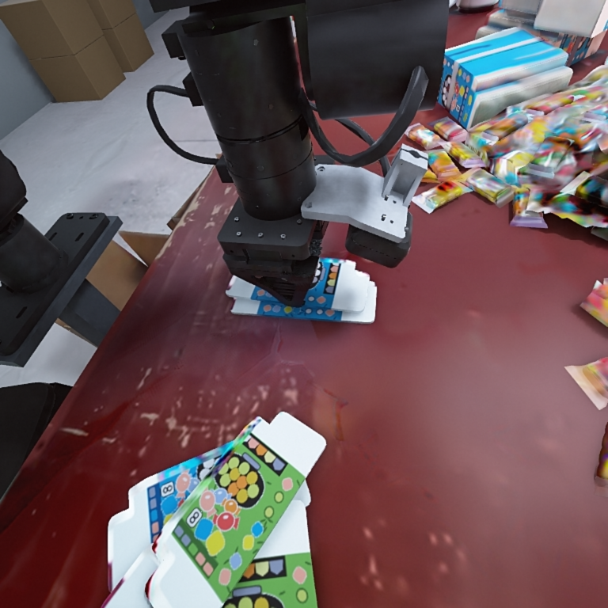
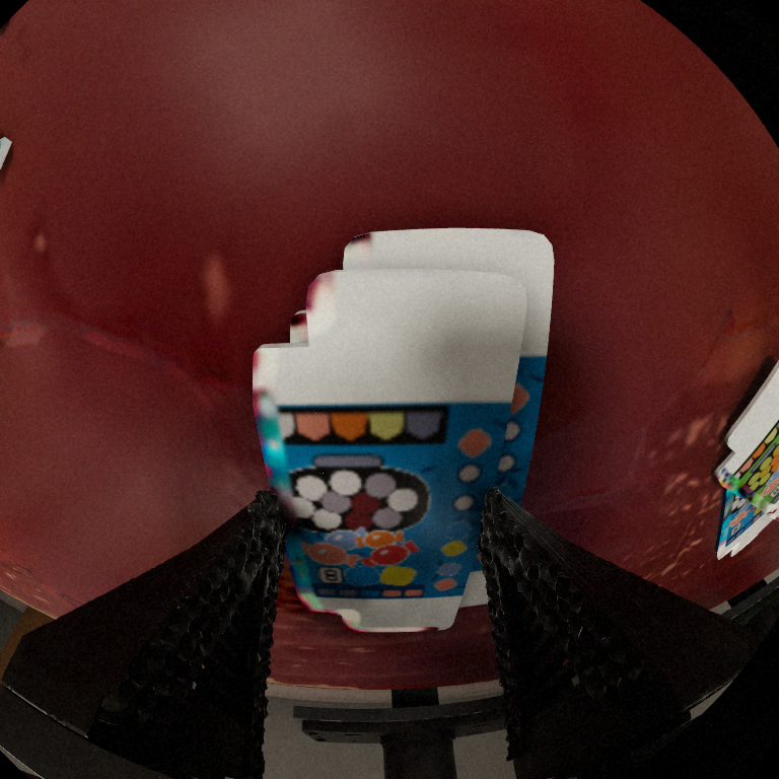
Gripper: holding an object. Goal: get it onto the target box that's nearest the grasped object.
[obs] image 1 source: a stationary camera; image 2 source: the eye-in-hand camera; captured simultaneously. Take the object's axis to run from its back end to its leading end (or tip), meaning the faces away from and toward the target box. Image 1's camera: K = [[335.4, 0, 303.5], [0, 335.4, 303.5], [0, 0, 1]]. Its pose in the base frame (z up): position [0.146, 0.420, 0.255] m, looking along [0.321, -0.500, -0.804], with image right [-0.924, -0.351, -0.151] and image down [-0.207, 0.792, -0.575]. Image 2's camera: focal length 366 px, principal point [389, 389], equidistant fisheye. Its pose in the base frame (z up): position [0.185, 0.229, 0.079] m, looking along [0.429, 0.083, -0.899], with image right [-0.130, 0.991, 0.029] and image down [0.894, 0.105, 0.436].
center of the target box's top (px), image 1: [303, 291]
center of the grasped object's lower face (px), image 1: [298, 280]
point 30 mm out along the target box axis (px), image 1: [298, 270]
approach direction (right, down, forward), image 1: [0.15, 0.57, 0.80]
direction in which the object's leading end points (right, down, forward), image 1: [0.15, 0.58, 0.80]
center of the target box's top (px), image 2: [423, 495]
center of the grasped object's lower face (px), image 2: [381, 518]
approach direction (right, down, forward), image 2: [-0.03, -0.44, 0.90]
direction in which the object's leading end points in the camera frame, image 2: [-0.02, -0.44, 0.90]
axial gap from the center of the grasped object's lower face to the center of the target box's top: 1 mm
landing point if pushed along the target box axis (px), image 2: [381, 516]
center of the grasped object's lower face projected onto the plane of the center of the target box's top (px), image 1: [298, 280]
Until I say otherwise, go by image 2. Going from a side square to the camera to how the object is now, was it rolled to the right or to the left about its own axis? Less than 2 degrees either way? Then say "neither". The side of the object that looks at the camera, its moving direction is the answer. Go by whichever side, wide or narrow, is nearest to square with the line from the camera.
neither
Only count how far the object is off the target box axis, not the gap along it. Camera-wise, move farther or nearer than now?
Nearer
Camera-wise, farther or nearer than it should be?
Farther
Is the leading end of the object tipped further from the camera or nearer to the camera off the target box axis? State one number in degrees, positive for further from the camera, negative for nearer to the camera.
0
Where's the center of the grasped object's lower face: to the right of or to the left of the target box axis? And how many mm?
left, 12 mm
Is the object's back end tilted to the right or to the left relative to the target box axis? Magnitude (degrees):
0 degrees
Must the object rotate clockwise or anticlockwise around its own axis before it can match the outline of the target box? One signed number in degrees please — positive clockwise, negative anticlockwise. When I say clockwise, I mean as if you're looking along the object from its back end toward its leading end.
-4
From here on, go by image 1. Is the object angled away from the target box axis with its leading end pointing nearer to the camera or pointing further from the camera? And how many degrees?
0 degrees
